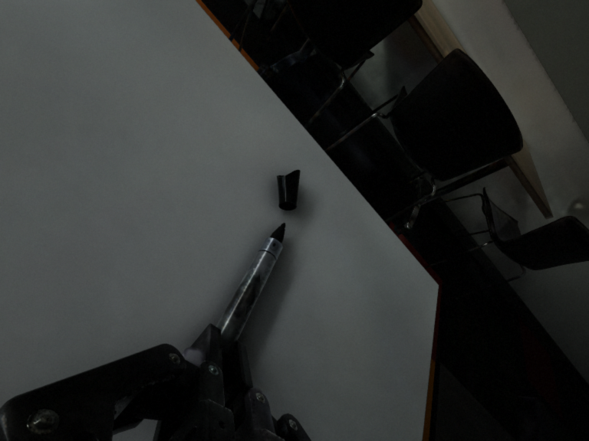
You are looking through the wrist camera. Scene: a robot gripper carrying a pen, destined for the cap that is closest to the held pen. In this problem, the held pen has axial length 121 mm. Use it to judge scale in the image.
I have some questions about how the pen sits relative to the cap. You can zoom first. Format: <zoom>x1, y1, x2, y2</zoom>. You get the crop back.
<zoom>230, 170, 330, 270</zoom>
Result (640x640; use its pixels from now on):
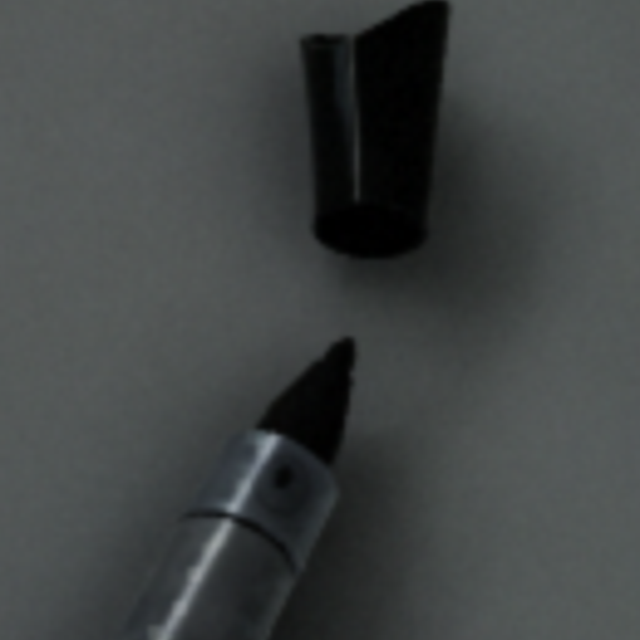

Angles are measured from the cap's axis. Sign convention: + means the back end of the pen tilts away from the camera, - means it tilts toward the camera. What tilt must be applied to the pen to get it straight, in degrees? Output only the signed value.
+14

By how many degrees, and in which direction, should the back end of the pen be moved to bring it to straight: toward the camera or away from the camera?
14°, away from the camera

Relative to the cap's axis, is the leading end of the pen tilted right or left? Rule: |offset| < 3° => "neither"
Right

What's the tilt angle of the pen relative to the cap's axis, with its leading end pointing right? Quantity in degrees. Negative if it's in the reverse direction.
19

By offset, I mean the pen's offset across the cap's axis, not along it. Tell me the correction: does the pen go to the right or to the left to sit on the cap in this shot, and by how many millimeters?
To the right, 2 millimeters
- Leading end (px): (350, 339)
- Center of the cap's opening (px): (369, 230)
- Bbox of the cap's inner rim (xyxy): [319, 204, 419, 255]
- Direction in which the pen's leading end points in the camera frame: [0.34, -0.69, 0.64]
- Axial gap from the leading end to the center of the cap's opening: 17 mm
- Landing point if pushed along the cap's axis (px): (357, 230)
